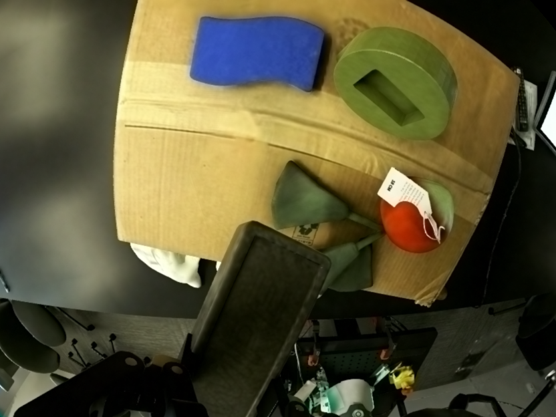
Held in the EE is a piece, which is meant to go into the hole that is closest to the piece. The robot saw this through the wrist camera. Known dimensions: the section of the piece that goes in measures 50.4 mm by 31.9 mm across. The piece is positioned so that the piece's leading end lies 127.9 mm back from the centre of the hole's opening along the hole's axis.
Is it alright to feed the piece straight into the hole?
No. Swing the piece's tail end 7° left and 5° away from the camera, pivoting on its leading end. Move the piece 15 mm right and 19 mm away from the camera. Then push it straight in.
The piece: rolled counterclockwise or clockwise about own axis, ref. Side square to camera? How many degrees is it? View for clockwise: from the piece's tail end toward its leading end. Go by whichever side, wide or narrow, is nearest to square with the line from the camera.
17° clockwise
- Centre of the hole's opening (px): (389, 99)
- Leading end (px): (286, 238)
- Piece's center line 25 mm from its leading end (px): (267, 281)
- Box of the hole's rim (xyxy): [352, 67, 427, 127]
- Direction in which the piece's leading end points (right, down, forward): [0.40, -0.92, 0.02]
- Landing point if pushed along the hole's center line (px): (378, 75)
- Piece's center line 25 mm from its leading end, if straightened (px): (262, 278)
